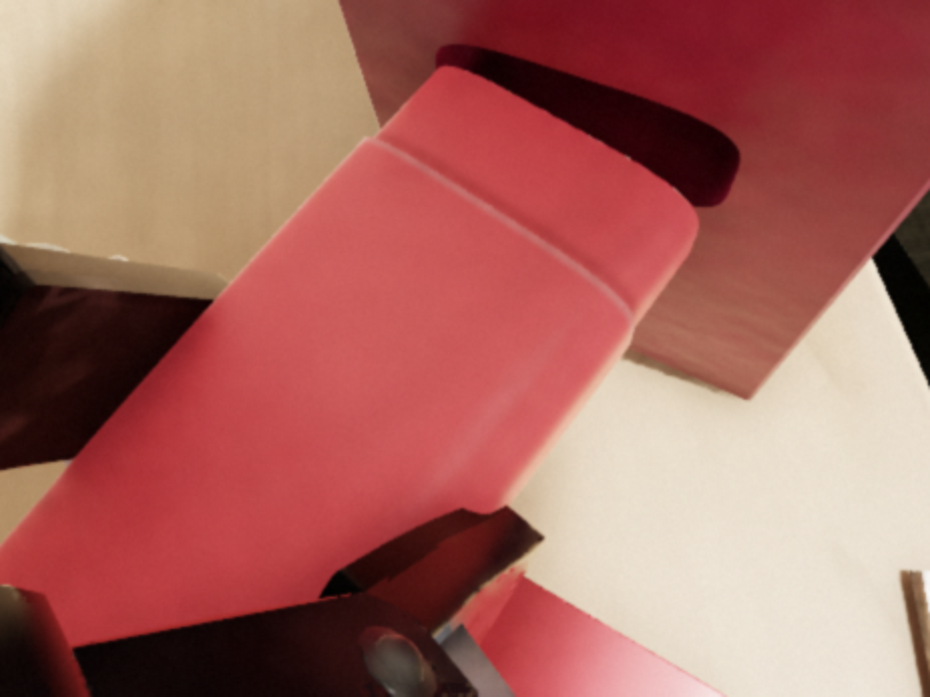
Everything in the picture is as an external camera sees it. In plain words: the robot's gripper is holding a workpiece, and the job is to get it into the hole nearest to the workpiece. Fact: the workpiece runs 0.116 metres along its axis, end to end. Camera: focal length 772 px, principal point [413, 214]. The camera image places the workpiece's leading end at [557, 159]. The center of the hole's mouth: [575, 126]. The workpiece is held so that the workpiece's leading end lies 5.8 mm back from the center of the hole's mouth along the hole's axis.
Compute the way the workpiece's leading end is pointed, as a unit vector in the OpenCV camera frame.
[0.64, -0.72, 0.27]
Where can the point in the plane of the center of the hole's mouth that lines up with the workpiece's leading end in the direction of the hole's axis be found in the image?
[575, 126]
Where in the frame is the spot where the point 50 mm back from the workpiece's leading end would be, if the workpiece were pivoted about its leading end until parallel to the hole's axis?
[368, 512]
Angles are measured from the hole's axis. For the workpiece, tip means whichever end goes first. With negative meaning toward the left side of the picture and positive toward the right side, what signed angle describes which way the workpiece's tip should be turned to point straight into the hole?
-11°
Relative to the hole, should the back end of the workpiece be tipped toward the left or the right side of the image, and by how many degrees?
Toward the right side, 11 degrees
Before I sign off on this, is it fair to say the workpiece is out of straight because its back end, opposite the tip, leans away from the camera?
Yes
